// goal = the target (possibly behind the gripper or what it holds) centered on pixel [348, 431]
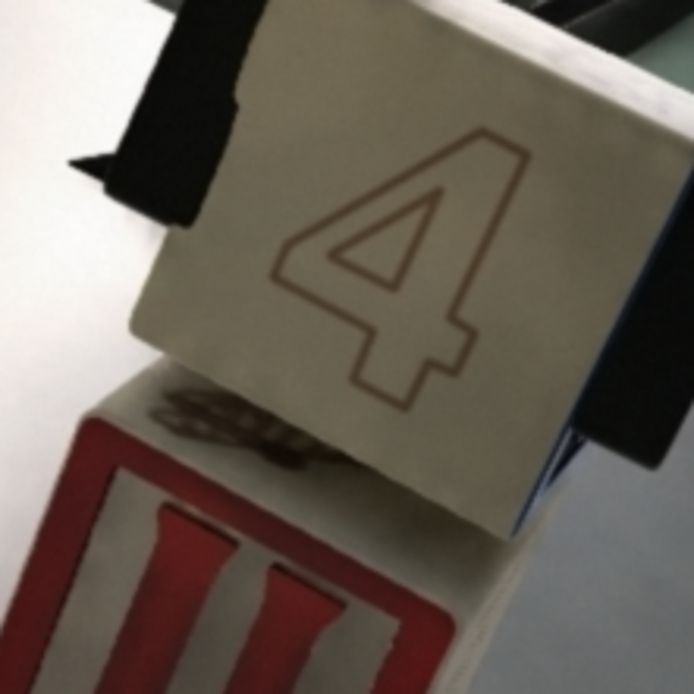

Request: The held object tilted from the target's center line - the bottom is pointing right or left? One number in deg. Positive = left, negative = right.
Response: 1.2

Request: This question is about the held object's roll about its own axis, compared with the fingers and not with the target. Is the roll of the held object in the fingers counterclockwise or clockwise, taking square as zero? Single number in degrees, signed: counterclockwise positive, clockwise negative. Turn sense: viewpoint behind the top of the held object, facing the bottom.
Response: -2.0

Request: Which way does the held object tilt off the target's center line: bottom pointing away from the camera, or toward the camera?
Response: Toward

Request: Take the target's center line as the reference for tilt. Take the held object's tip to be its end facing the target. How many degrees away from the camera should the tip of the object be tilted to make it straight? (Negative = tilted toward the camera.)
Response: 8.9°

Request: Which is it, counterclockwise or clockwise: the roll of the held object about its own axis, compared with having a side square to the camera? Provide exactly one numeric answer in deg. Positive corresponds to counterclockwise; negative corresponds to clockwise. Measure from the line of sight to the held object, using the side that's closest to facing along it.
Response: -10.0
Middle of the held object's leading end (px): [367, 402]
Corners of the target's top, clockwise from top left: [82, 402], [252, 280], [581, 457], [469, 618]
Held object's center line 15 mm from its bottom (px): [454, 219]
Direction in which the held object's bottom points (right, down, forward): [-0.40, 0.89, 0.23]
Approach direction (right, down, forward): [-0.36, 0.86, 0.37]
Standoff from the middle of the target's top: 0.0028 m
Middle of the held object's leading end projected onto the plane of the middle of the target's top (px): [353, 434]
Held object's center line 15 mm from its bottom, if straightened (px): [446, 225]
